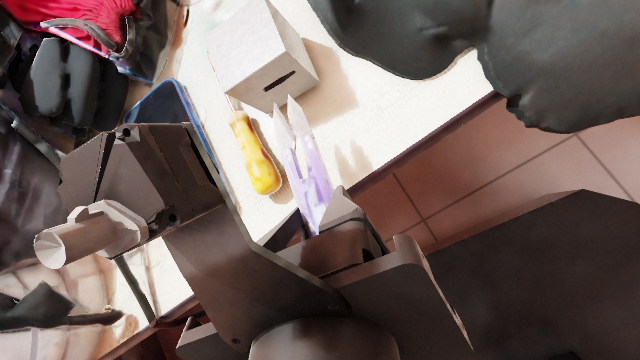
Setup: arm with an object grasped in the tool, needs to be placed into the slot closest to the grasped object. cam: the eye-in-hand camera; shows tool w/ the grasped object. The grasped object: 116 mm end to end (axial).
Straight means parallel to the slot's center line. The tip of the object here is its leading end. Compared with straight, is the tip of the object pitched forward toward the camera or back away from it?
The tip is pitched back away from the camera.
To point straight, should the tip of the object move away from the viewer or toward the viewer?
toward
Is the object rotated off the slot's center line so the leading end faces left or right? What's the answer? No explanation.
Right
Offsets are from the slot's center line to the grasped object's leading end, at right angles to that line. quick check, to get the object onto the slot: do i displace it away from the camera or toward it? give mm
away from the camera, 16 mm
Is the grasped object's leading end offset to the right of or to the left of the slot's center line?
Left
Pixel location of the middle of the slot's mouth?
[279, 81]
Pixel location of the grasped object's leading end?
[281, 98]
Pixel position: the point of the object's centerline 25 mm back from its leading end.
[291, 128]
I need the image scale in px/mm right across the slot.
1.3
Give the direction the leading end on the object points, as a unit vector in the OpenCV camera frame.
[-0.32, -0.90, 0.28]
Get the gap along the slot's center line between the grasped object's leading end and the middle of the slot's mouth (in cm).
2.3
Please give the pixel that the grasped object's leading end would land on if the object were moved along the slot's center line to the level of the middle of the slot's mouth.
[270, 71]
